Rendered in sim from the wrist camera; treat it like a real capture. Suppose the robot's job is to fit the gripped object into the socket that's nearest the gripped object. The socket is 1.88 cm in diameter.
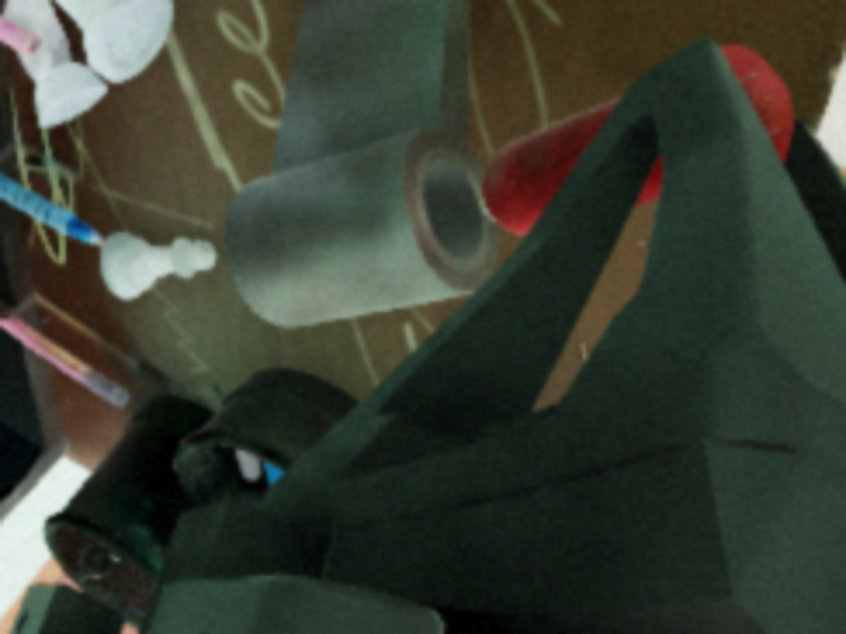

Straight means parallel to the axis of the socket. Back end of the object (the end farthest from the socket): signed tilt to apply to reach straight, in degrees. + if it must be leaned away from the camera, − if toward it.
26°
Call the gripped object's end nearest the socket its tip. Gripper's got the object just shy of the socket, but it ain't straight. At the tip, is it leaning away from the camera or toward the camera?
Away
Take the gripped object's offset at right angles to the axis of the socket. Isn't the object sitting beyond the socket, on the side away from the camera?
Yes
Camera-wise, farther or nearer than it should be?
Farther
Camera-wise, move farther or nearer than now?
Nearer
